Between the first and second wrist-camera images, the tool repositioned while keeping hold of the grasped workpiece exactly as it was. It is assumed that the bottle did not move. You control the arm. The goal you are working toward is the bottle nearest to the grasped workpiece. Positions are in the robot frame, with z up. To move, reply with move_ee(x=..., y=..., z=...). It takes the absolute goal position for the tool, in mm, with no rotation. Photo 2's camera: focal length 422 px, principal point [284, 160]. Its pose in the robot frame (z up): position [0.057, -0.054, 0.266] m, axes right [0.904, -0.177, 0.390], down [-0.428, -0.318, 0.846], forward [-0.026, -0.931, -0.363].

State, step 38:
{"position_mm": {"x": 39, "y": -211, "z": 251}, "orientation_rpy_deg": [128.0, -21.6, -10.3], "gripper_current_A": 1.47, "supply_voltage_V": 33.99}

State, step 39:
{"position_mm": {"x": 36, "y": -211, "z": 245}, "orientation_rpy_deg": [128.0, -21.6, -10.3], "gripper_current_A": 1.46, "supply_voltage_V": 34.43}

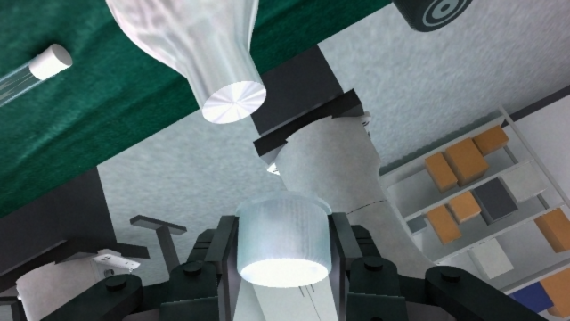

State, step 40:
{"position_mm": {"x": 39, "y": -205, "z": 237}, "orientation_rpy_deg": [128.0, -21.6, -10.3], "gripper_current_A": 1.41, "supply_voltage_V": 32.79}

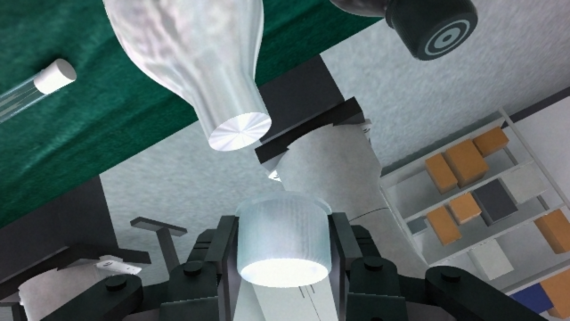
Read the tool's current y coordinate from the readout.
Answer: -205
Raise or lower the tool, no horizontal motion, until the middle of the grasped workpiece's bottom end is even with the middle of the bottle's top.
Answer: move_ee(x=39, y=-205, z=200)
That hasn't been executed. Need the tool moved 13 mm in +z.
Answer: move_ee(x=39, y=-205, z=250)
